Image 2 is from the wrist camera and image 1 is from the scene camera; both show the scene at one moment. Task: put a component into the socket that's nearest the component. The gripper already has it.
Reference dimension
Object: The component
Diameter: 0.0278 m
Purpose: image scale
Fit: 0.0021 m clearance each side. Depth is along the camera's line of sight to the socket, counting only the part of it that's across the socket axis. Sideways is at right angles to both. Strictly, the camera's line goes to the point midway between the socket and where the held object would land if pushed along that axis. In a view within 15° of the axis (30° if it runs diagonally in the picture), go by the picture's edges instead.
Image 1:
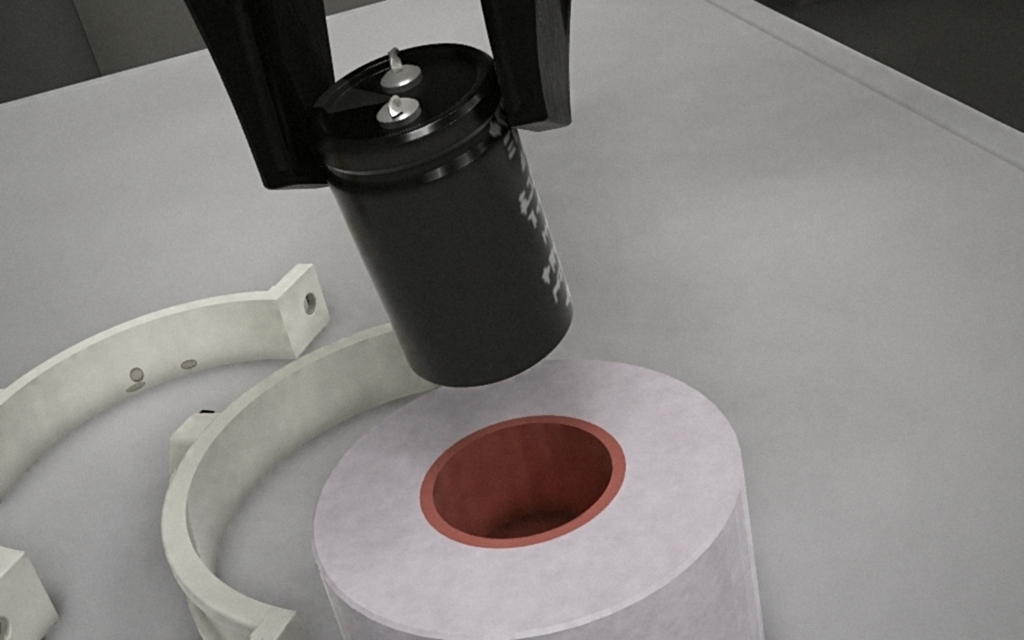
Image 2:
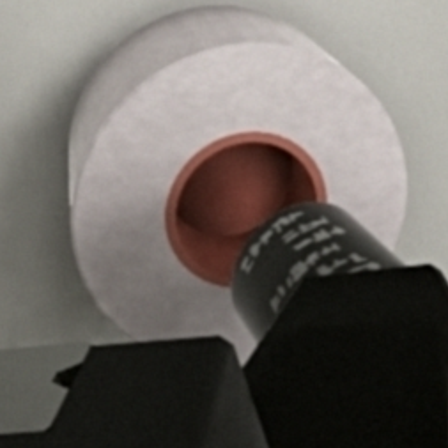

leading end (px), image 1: [490, 332]
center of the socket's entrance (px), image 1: [521, 477]
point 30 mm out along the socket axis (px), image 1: [486, 331]
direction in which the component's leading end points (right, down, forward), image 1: [0.28, 0.76, 0.59]
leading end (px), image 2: [299, 269]
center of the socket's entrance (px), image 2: [247, 210]
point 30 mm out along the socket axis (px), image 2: [281, 278]
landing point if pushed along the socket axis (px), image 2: [260, 199]
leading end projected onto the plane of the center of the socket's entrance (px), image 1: [527, 489]
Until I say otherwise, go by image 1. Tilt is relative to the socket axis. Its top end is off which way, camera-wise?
Toward the camera.
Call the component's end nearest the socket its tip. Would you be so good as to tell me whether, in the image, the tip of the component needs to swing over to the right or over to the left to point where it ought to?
It needs to swing 6.0° over to the left.
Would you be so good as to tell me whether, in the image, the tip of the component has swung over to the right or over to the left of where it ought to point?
It has swung 6.0° over to the right.
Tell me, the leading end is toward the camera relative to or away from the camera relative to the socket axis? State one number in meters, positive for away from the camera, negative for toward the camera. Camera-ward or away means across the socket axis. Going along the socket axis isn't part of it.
-0.0037
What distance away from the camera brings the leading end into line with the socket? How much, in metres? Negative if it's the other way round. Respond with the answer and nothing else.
0.0037
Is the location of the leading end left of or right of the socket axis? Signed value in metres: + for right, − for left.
0.0005
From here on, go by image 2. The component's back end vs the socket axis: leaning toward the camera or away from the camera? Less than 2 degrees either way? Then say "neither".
away
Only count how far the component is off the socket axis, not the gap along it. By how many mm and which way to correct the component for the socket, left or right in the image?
3.7 mm left
